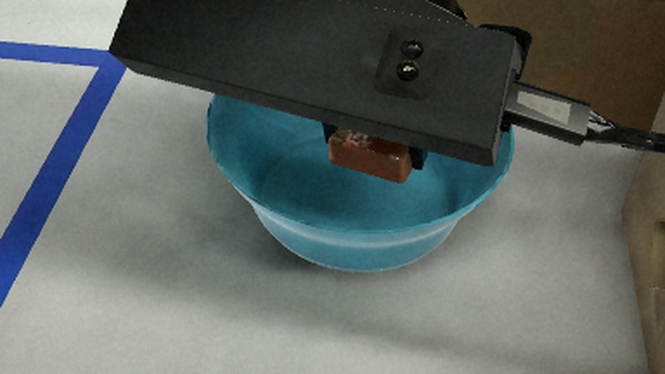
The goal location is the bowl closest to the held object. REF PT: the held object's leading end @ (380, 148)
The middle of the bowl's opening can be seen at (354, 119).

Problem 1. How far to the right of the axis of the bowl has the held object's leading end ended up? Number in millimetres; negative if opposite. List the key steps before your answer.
Leading end at (380, 148), bowl at (354, 119)
Gap along the axis ≈ 3.1 mm
Pushed straight in, it lands at (379, 152)
Its miss has a component of 27.3 px to the right
Scale that way ≈ 1.78 px/mm
Offset = 27.3 / 1.78 = 15.3 mm
So: 15.3

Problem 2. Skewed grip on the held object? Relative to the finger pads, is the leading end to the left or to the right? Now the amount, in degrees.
Can't tell exactly from this view: probably between 13° left and 17° right. I'd look again from closer, or from another side.

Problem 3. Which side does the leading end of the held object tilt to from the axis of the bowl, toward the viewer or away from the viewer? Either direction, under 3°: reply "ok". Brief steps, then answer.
If it were straight, the held object would be seen about 47° from end-on
It's seen about 46° from end-on
Its back end leans 47 - 46 = 1° toward the viewer, so its leading end points away from the viewer
So: ok

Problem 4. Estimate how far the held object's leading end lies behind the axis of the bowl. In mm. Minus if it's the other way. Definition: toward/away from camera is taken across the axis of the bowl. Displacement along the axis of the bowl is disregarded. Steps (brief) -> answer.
Leading end at (380, 148), bowl at (354, 119)
Gap along the axis ≈ 3.1 mm
Pushed straight in, it lands at (379, 152)
Its miss has a component of 31.0 px toward the viewer
Scale that way ≈ 1.17 px/mm
Offset = 31.0 / 1.17 = 26.5 mm
So: -26.5

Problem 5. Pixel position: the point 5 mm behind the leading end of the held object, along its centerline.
(380, 141)

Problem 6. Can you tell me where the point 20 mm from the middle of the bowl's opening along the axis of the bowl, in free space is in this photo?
(356, 93)

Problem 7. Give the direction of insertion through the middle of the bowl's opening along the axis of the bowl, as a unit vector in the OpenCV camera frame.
[0.09, 0.80, 0.60]

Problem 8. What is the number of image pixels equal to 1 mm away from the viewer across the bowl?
1.1

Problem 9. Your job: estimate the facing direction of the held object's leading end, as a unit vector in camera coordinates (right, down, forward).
[0.11, 0.79, 0.60]

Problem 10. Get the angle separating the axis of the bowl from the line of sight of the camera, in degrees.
49°

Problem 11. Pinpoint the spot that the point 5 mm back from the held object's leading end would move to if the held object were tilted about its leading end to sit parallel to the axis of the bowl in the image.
(380, 141)
